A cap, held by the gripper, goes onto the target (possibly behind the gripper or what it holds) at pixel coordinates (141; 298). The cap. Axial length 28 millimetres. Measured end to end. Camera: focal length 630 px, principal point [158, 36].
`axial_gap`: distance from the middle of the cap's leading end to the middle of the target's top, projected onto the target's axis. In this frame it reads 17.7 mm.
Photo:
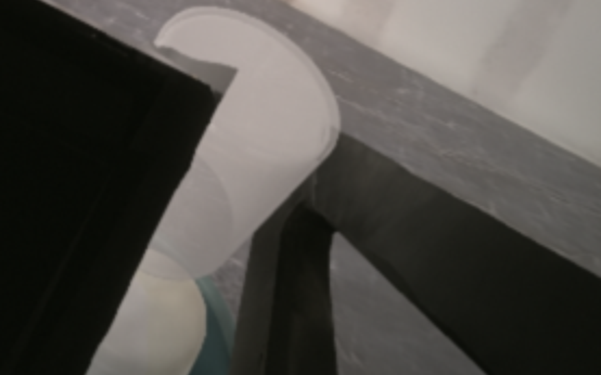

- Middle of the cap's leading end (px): [160, 197]
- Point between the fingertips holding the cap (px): [199, 125]
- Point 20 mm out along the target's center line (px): [175, 213]
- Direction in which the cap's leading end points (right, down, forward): [-0.41, 0.69, 0.59]
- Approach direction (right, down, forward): [-0.25, 0.82, 0.52]
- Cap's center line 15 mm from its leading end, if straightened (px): [188, 122]
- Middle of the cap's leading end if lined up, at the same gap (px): [171, 223]
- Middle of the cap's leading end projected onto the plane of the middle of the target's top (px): [133, 271]
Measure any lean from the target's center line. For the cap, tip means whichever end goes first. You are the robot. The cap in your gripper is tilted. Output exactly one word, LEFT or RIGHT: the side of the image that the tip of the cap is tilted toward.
LEFT
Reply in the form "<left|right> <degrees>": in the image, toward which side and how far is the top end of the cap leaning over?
right 12
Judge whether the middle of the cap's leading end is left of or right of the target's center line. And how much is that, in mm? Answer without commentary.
3 mm left
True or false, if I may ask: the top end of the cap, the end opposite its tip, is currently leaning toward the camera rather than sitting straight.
True
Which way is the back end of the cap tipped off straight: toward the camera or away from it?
The back end is tipped toward the camera.
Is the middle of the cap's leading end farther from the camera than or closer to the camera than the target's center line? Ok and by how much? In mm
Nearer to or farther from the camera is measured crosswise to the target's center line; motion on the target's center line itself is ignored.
4 mm farther
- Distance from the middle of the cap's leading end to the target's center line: 5 mm
